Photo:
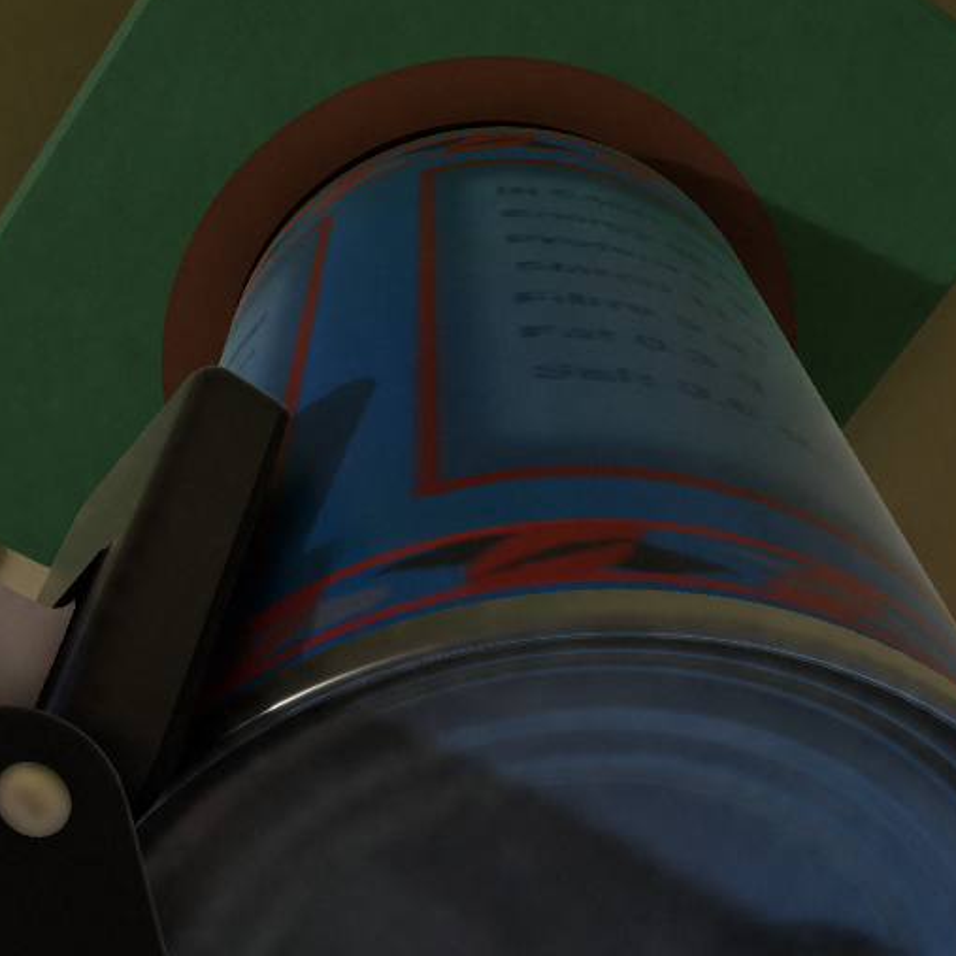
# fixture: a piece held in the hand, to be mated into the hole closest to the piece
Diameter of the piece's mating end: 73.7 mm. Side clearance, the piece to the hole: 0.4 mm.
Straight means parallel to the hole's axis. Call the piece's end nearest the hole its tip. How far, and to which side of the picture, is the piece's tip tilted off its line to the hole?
4° to the right
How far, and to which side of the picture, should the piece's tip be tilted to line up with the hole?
4° to the left
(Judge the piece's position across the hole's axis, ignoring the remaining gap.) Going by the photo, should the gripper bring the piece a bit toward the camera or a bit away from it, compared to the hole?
A bit away from the camera, 3 mm.
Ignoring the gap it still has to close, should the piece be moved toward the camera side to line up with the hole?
No
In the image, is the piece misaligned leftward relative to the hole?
No
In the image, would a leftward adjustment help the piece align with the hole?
Yes
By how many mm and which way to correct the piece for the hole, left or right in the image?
1 mm left
